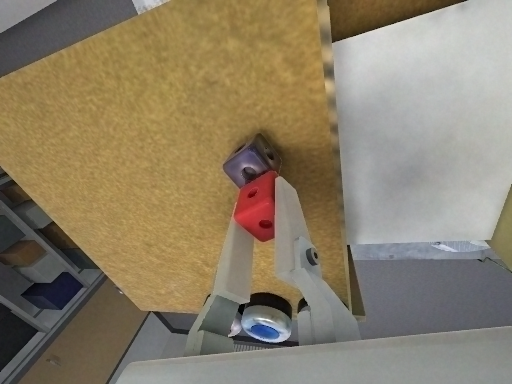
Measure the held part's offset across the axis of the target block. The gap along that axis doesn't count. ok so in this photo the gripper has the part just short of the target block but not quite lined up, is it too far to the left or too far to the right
too far to the right
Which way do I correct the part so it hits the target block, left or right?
left
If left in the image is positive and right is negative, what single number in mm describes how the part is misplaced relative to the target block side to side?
-19.7 mm
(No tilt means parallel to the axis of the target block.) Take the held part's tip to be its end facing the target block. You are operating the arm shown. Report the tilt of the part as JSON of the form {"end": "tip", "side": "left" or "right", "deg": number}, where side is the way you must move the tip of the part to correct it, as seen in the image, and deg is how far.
{"end": "tip", "side": "right", "deg": 7}
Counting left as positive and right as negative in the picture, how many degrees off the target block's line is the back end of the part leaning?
-7°
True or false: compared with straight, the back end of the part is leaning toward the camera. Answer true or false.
false
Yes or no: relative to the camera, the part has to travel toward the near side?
Yes
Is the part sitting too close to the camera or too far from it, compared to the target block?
Too far
